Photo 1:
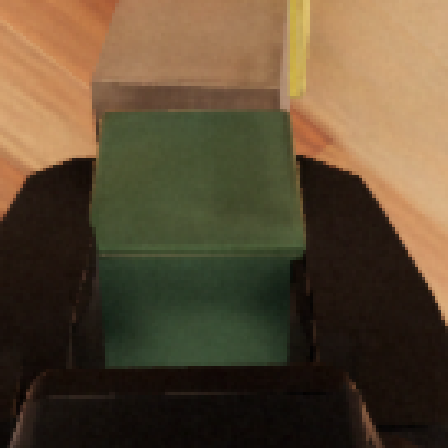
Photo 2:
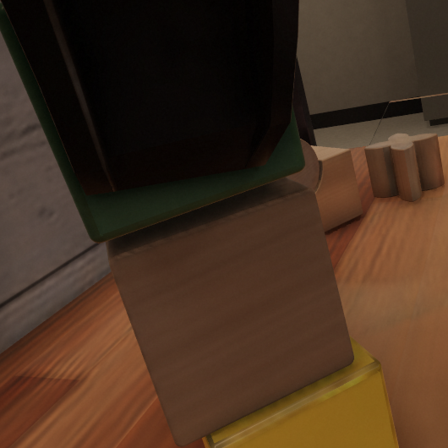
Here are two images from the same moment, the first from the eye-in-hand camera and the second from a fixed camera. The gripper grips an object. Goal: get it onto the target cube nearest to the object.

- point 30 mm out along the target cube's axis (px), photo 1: [159, 305]

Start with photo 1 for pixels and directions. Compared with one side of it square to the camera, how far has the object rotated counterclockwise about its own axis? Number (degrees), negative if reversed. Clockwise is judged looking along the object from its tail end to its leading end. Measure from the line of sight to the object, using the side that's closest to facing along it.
0

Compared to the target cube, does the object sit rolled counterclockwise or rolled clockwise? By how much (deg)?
clockwise, 2°

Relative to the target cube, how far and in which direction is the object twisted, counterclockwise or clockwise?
It's twisted 2° clockwise.
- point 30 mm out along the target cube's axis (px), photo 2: [135, 1]
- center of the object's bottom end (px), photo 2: [187, 176]

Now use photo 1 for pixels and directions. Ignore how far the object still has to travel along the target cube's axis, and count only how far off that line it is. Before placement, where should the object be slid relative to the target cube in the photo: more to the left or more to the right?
It should be slid more to the left.
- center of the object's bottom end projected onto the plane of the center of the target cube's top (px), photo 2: [194, 200]
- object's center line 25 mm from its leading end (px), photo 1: [196, 308]
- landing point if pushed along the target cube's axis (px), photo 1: [199, 162]
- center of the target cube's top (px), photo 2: [194, 197]
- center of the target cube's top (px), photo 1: [187, 159]
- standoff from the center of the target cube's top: 4 mm
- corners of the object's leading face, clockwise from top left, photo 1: [100, 106], [291, 105], [285, 246], [108, 247]

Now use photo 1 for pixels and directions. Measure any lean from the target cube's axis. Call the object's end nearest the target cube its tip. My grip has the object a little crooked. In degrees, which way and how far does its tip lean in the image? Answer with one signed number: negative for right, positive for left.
7°

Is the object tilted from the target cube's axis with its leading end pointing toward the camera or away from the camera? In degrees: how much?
toward, 1°
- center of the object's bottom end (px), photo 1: [196, 179]
